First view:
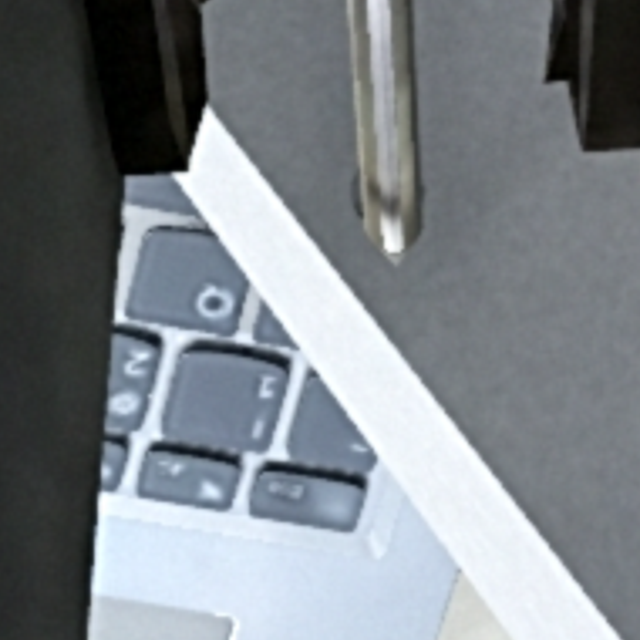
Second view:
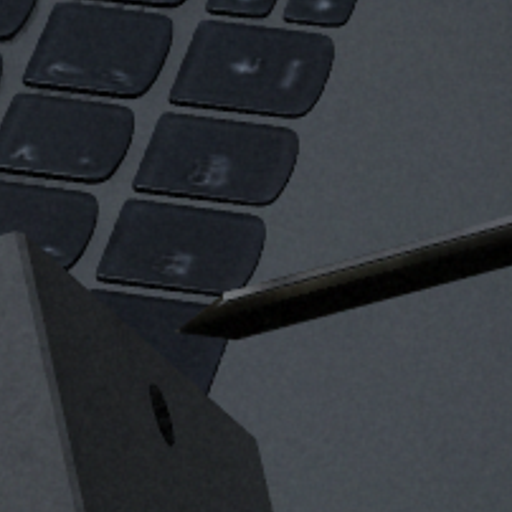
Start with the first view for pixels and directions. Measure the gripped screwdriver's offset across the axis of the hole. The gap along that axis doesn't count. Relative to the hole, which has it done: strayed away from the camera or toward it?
toward

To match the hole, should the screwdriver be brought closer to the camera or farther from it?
Farther

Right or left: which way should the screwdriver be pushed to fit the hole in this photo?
It should be pushed to the left.

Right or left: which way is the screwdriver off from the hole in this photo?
It's off to the right.

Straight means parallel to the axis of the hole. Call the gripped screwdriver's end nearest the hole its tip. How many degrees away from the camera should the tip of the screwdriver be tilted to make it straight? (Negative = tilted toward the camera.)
5°

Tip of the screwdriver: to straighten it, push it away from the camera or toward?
Away

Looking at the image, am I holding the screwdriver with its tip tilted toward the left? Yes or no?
No

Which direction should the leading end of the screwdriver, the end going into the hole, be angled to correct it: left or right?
left

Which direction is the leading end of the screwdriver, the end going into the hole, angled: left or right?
right
